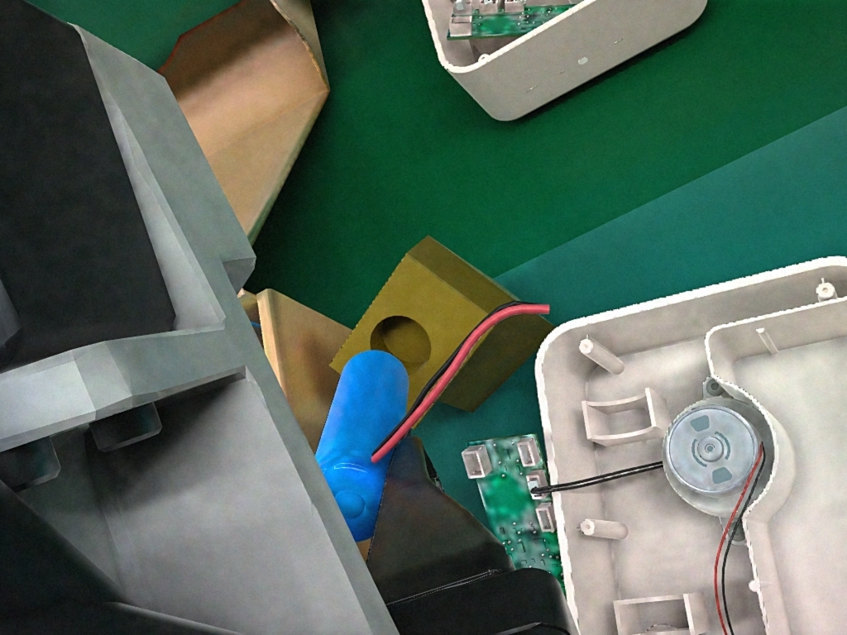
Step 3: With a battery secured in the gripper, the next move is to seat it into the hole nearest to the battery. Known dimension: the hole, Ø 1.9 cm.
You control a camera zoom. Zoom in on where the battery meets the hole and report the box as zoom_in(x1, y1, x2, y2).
zoom_in(160, 240, 430, 510)
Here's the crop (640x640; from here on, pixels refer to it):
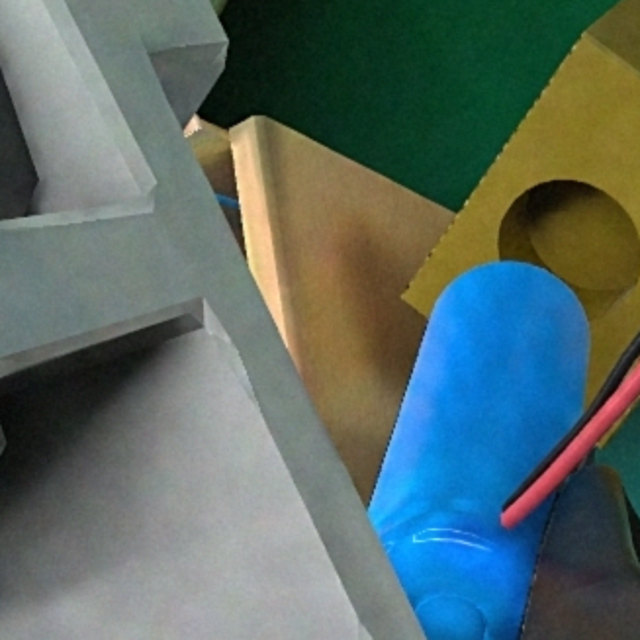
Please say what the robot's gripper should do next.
Tilt the battery's back end 14° to the left, pivoting on its leading end. Shift the battery 0.002 m to the left. Then slide it straight in.
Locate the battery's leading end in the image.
(509,334)
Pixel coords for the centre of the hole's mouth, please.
(569,251)
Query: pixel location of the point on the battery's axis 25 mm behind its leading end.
(490,425)
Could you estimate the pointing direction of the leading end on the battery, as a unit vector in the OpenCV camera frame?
[0.02, -0.30, 0.95]
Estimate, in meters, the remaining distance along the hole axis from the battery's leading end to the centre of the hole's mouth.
0.029 m
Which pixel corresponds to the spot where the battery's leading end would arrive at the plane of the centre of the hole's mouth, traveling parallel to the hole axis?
(581,249)
